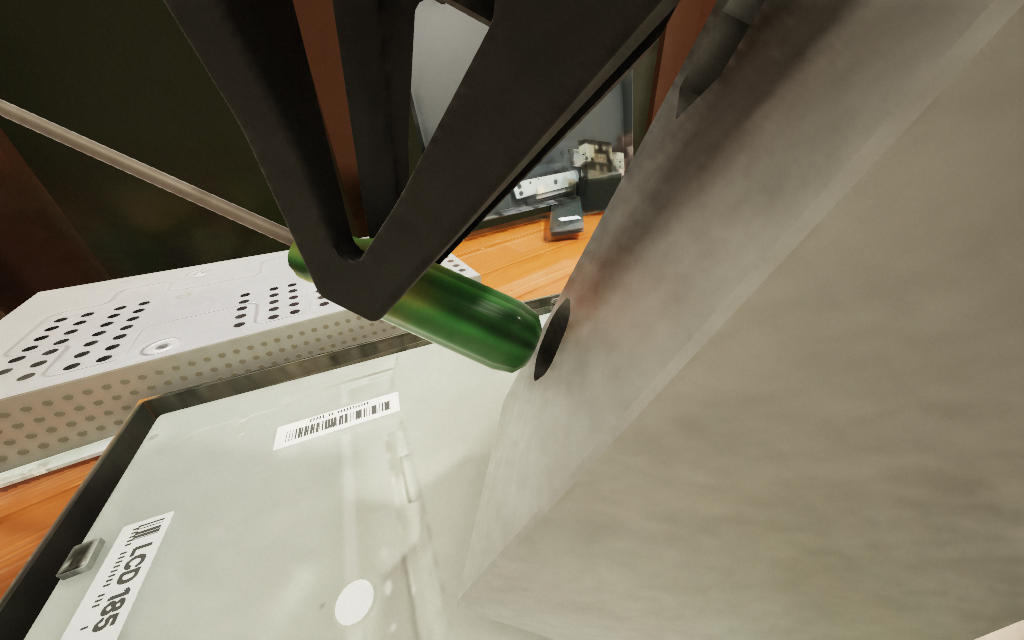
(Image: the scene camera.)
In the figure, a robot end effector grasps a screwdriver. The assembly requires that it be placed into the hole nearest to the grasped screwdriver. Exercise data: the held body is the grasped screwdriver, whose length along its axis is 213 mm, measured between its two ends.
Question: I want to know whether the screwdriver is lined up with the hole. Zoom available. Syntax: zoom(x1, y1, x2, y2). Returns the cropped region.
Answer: zoom(420, 270, 620, 470)
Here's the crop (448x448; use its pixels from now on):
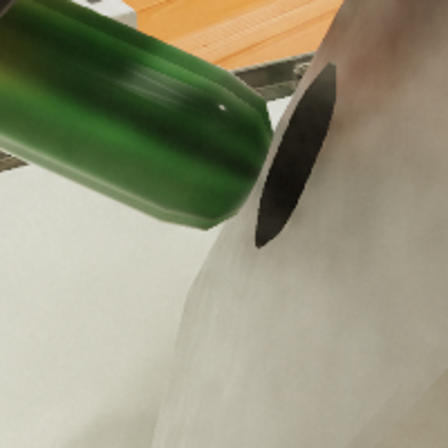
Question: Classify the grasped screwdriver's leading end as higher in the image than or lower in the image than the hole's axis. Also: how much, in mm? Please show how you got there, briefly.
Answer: Leading end at (260,175), hole at (293,154)
Gap along the axis ≈ 2.3 mm
Pushed straight in, it lands at (278,183)
Its miss has a component of 31.9 px toward the bottom of the picture
Scale that way ≈ 9.1 px/mm
Offset = 31.9 / 9.1 = 3.5 mm
=> 3.5 mm lower
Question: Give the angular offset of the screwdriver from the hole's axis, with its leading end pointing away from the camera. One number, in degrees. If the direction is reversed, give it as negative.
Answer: -5
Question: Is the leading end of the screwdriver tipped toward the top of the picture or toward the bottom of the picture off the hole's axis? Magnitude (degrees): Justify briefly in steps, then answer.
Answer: Leading end at (260,175)
20 mm back along its center line: (96,101)
If it were straight, that would be at (91,108)
The difference has a component of 7.6 px toward the top of the picture
At about 9.08 px/mm, that's 7.6 / 9.08 = 0.8 mm
Its back end leans asin(0.8 / 20) = 2° that way, so its leading end points toward the bottom of the picture
=> 2 degrees down
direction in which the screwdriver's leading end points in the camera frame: [0.91, 0.41, -0.01]
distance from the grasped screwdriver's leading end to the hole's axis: 4.0 mm
